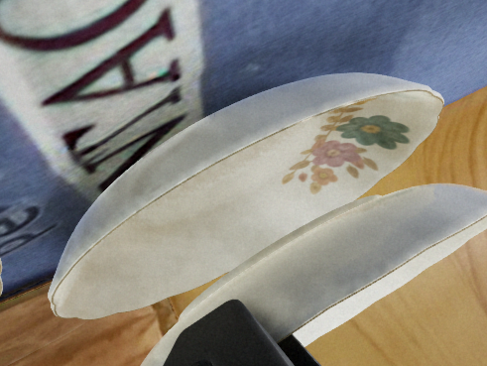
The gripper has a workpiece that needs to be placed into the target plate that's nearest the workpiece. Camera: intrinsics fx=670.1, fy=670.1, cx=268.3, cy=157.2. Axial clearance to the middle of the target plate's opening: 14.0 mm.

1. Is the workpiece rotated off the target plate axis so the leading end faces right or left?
left

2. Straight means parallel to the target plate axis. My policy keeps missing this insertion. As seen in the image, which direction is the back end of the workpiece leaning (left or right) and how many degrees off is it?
Right, 2.8 degrees

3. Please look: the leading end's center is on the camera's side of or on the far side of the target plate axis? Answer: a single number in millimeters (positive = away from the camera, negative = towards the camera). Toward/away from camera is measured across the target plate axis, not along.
+0.7

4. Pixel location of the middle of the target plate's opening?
(257, 215)

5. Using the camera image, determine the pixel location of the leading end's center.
(283, 261)

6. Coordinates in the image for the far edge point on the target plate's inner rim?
(274, 246)

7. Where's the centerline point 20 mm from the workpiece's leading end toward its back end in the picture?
(323, 328)

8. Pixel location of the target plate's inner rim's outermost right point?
(434, 118)

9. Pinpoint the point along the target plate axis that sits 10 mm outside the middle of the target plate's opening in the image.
(275, 247)

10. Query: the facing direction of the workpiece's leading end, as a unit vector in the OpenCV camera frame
[-0.51, -0.81, 0.29]

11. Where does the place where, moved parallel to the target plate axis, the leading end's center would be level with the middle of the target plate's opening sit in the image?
(258, 215)
